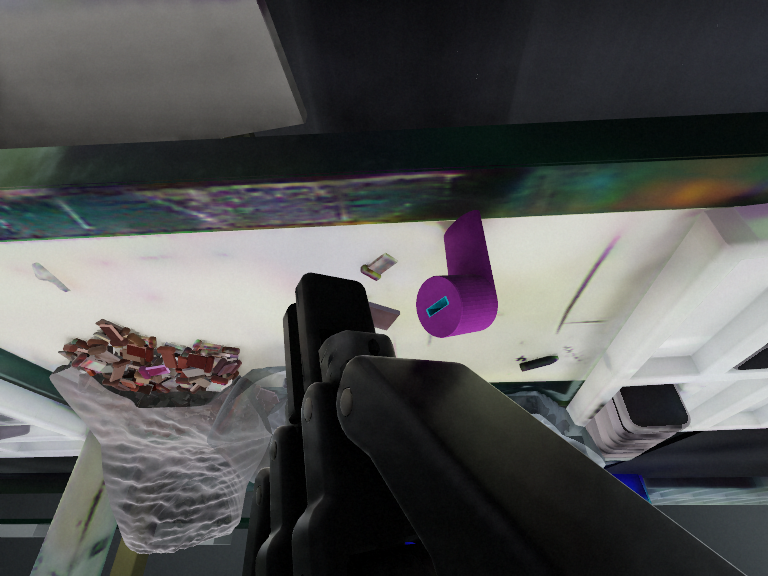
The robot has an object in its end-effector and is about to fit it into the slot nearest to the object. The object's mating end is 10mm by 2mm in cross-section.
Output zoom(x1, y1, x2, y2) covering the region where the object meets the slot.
zoom(350, 250, 490, 390)
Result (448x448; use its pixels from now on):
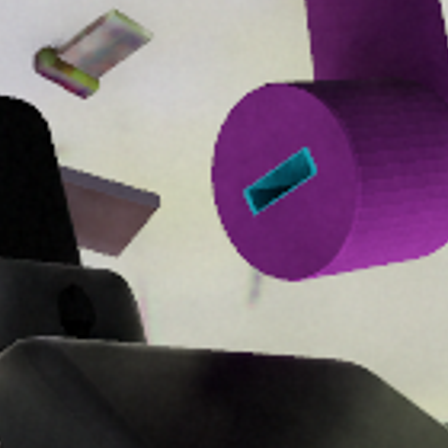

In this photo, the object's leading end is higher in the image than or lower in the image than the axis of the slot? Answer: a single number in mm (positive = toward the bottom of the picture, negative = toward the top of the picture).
3.4

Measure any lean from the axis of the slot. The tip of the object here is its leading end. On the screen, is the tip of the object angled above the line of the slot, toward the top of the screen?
No

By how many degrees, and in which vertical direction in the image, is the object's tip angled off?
21° down

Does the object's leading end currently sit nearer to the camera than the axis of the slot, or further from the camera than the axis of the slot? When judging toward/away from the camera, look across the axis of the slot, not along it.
Nearer

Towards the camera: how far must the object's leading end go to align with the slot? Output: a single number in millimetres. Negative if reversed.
-1.0

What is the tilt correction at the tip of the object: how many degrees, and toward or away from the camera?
14° away from the camera

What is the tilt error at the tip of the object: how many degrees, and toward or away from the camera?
14° toward the camera

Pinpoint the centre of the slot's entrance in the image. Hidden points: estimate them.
[279, 182]

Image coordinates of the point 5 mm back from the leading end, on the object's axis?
[99, 216]

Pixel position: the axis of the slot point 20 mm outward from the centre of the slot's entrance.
[159, 195]

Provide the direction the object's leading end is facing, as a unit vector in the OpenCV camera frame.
[0.89, 0.28, 0.37]

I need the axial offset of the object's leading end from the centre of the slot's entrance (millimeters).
24.5 mm

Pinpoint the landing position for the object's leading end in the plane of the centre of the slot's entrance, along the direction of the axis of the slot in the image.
[288, 208]

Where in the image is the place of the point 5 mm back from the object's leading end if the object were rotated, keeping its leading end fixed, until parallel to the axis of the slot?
[104, 232]
